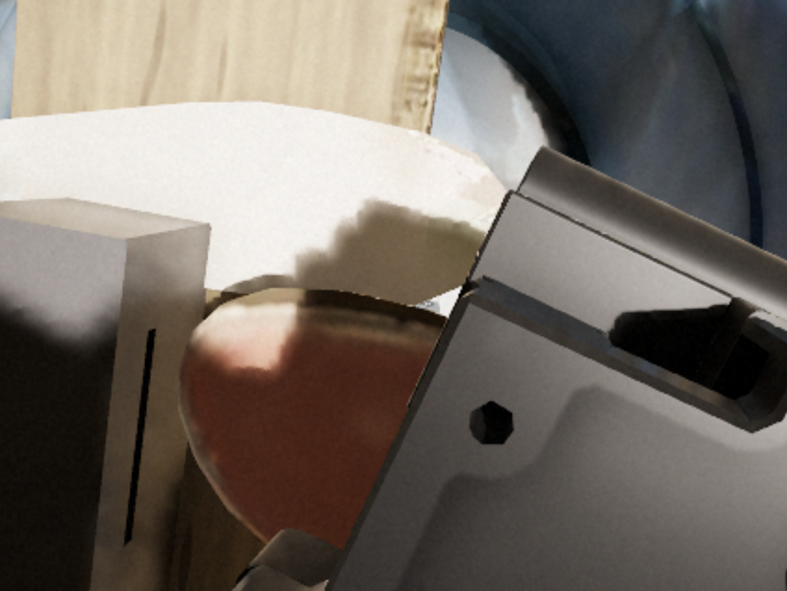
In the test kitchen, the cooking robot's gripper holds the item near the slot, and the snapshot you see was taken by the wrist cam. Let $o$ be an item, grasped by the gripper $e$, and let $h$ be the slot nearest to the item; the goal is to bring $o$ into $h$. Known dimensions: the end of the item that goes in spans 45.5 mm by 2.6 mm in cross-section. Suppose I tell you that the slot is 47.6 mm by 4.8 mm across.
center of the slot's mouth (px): (139, 438)
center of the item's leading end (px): (189, 345)
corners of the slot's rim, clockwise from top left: (148, 330), (156, 326), (131, 539), (123, 547)
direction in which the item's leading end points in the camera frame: [-0.87, -0.49, 0.13]
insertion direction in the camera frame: [-0.98, -0.18, -0.03]
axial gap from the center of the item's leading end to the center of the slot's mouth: 15 mm
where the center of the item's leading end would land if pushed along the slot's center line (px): (103, 330)
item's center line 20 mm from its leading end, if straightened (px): (301, 365)
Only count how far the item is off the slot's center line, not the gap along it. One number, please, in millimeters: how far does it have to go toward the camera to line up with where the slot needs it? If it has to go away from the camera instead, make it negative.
-33 mm
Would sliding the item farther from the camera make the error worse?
No
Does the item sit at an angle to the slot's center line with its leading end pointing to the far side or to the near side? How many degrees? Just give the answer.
8° to the far side
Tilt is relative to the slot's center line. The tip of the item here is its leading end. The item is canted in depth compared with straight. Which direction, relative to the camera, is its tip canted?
Away from the camera
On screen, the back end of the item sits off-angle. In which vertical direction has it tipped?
Down
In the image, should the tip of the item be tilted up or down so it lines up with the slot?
down
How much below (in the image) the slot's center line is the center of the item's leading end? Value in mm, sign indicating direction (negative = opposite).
-19
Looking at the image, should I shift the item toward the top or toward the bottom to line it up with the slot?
Shift it toward the bottom of the image.
